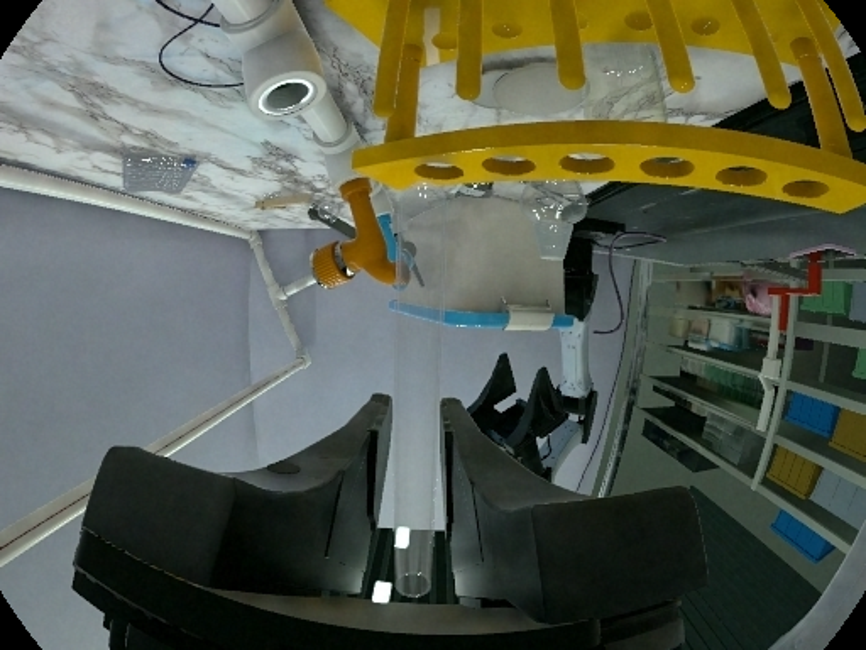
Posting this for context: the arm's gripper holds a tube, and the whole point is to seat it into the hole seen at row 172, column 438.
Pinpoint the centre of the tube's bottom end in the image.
[424, 182]
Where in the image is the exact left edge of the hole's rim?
[413, 170]
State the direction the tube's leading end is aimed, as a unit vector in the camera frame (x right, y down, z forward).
[0.04, -0.99, -0.11]
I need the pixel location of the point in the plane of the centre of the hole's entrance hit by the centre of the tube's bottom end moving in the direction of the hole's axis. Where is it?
[425, 160]
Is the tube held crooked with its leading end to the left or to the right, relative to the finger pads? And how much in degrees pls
0°
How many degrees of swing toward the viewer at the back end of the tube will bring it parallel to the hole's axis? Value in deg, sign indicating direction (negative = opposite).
1
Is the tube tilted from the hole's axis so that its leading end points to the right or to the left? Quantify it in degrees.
Left, 1°
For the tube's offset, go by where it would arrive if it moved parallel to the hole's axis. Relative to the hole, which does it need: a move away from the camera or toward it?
away
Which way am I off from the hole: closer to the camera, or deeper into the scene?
Closer to the camera.
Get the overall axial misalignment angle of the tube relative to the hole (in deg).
1°
